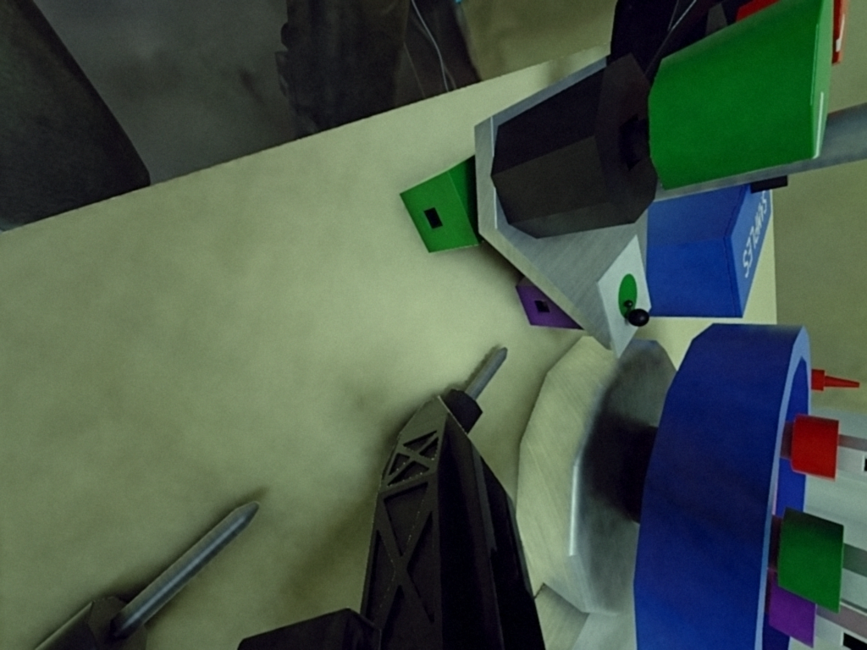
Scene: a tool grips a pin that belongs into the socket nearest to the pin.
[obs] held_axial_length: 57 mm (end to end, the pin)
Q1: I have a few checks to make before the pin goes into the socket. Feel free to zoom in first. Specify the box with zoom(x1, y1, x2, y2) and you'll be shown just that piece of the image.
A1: zoom(420, 250, 580, 410)
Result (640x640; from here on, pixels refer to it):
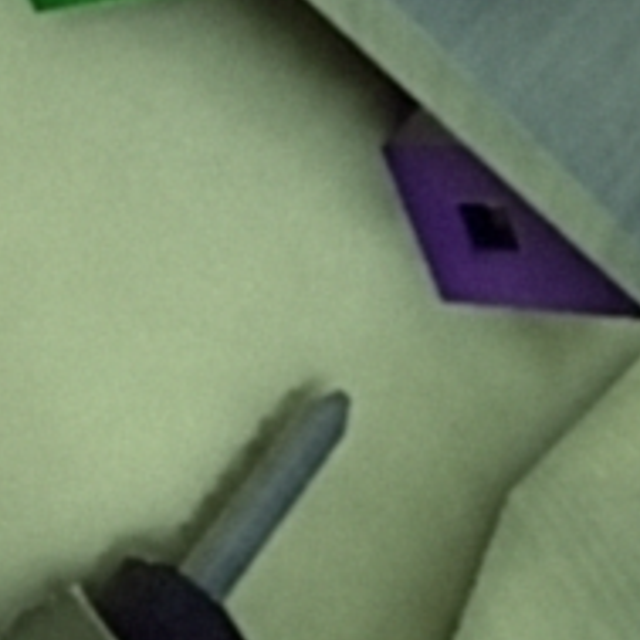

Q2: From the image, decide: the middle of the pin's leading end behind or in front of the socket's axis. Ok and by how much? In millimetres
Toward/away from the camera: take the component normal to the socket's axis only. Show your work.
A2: Leading end at [344, 394], socket at [486, 229]
Gap along the axis ≈ 25.4 mm
Pushed straight in, it lands at [471, 251]
Its miss has a component of 26.3 px away from the viewer
Scale that way ≈ 6.24 px/mm
Offset = 26.3 / 6.24 = 4.2 mm
Answer: 4.2 mm behind

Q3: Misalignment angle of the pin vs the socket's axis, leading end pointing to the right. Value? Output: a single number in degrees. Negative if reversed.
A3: -4

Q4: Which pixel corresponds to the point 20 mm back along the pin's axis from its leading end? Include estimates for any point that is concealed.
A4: [239, 536]

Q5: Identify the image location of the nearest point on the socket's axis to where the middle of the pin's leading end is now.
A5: [356, 374]
